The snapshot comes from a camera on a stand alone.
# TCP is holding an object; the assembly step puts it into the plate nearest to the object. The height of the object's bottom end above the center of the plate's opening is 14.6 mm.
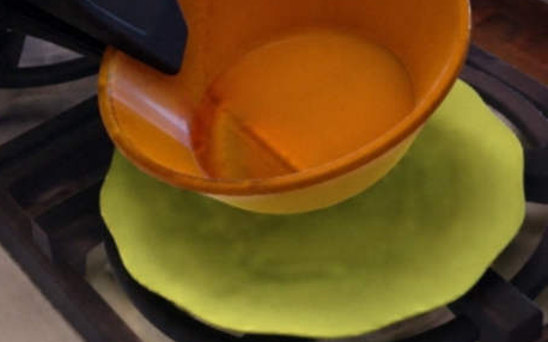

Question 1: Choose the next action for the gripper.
Swing the object's tail end 8.5 degrees to the right and 6.2 degrees away from the viewer, pivoting on its leading end. Shift the object 4.0 mm to the right and 0.9 mm toward the viewer. Then guide it straight in.
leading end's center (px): [302, 121]
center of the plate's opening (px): [324, 170]
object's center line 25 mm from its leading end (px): [276, 42]
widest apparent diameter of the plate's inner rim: 347 px
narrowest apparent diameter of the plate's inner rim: 234 px
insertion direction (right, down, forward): [0.15, 0.70, 0.70]
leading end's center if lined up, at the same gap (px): [320, 122]
